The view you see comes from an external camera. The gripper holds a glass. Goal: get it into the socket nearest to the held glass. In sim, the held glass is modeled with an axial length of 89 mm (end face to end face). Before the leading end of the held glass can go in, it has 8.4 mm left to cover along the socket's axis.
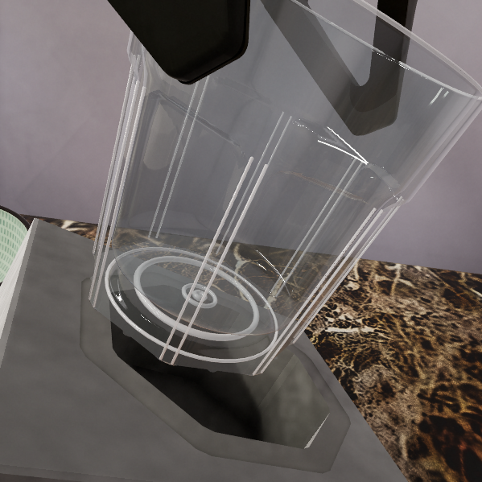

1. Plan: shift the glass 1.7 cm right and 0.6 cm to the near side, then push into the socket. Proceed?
Not yet. Tilt the glass's tail end 4° right and 11° to the far side, pivoting on its leading end. Then make that move, and guide it straight in.
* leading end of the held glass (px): (197, 300)
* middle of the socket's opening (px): (226, 354)
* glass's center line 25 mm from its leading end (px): (228, 234)
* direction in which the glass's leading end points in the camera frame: [-0.46, 0.79, 0.40]
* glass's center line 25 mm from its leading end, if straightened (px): (237, 233)
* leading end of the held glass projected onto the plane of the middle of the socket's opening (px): (184, 321)
